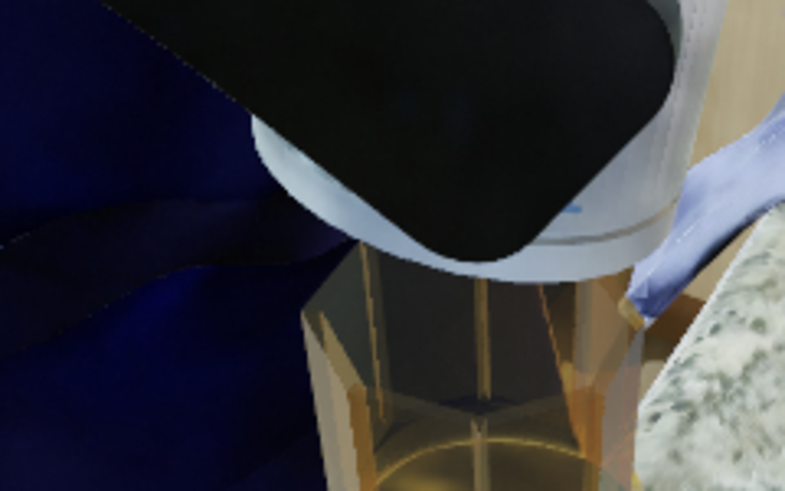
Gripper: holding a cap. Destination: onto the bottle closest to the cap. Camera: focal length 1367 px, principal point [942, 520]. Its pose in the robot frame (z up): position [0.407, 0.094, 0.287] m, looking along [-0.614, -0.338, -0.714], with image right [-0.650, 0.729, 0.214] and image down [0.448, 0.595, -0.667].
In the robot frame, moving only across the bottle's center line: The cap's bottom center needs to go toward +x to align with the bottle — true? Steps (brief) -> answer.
Move to the right ≈ -0.2 mm, along [-0.83, 0.56, 0.00]
Move further from the camera ≈ -2.3 mm, along [-0.56, -0.83, 0.00]
x: -0.2 × -0.83 + -2.3 × -0.56 = 1.5 mm
So: Yes

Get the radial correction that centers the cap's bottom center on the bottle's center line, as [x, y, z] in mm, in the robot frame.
[1.4, 1.8, 0.0]

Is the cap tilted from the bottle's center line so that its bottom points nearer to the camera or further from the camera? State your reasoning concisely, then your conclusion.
Bottom at [475, 160]
10 mm back along its center line: [493, 39]
If it were straight, that would be at [471, 41]
The difference has a component of 5.2 px further from the camera
At about 7.3 px/mm, that's 5.2 / 7.3 = 0.7 mm
Its upper end leans asin(0.7 / 10) = 4° that way, so its bottom points nearer to the camera
So: Nearer

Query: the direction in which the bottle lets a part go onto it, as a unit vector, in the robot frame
[0.00, 0.00, -1.00]

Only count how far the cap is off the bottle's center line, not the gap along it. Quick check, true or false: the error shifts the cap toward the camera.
False
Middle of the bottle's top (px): [479, 315]
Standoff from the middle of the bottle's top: 13.4 mm
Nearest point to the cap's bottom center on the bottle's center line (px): [474, 178]
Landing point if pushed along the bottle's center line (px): [480, 297]
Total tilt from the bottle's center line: 10°
